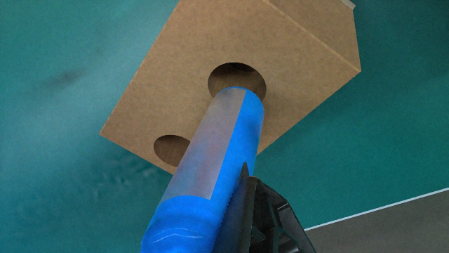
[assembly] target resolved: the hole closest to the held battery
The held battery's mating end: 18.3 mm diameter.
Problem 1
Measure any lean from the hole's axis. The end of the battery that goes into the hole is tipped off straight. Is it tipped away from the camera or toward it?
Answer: away
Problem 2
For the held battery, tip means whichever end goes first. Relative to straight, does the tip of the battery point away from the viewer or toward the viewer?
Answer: away
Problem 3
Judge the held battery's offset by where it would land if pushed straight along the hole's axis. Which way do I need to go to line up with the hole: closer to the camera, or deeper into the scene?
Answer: Closer to the camera.
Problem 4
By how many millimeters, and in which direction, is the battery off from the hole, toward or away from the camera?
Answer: 5.6 mm away from the camera
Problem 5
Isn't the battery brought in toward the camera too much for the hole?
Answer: No
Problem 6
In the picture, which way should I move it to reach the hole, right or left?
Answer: left
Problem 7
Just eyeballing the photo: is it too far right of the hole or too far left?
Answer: It's too far right.
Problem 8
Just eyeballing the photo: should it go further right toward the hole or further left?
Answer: It should go further left.
